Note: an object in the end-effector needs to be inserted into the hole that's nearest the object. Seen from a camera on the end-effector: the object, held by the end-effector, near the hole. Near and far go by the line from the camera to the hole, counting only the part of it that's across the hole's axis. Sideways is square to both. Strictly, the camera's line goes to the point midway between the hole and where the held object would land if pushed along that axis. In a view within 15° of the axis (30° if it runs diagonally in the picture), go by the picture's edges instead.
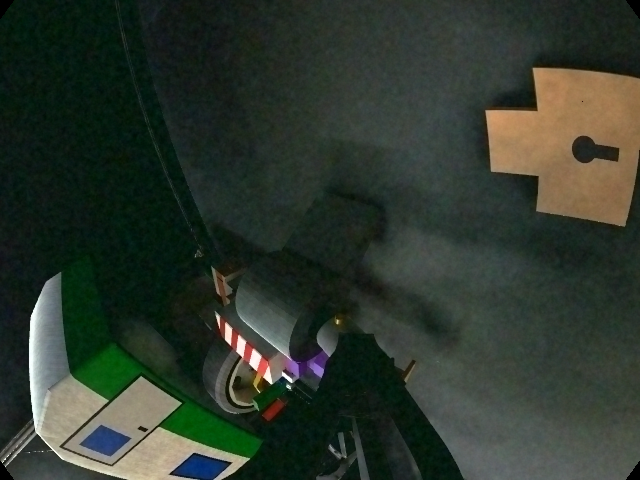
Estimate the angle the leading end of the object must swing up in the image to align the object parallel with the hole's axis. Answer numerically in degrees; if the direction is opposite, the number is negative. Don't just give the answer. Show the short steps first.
Leading end at (332, 328)
10 mm back along its center line: (345, 342)
If it were straight, that would be at (349, 338)
The difference has a component of 5.4 px down in the image
At about 2.17 px/mm, that's 5.4 / 2.17 = 2.5 mm
Its back end leans asin(2.5 / 10) = 14° that way, so its leading end points up in the image
Answer: -14

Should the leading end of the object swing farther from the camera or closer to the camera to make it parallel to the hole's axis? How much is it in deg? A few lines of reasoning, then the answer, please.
Leading end at (332, 328)
10 mm back along its center line: (345, 342)
If it were straight, that would be at (349, 338)
The difference has a component of 0.8 px closer to the camera
At about 0.7 px/mm, that's 0.8 / 0.7 = 1.1 mm
Its back end leans asin(1.1 / 10) = 6° that way, so its leading end points farther from the camera
Answer: closer, 6 deg

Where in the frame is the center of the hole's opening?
(322, 323)

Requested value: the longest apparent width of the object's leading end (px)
40 px

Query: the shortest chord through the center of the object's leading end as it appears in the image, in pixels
19 px

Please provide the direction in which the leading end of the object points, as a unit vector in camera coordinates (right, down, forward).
[-0.56, -0.46, 0.69]

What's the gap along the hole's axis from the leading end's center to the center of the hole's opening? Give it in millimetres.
5.7 mm

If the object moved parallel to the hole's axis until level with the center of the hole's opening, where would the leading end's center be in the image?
(322, 322)
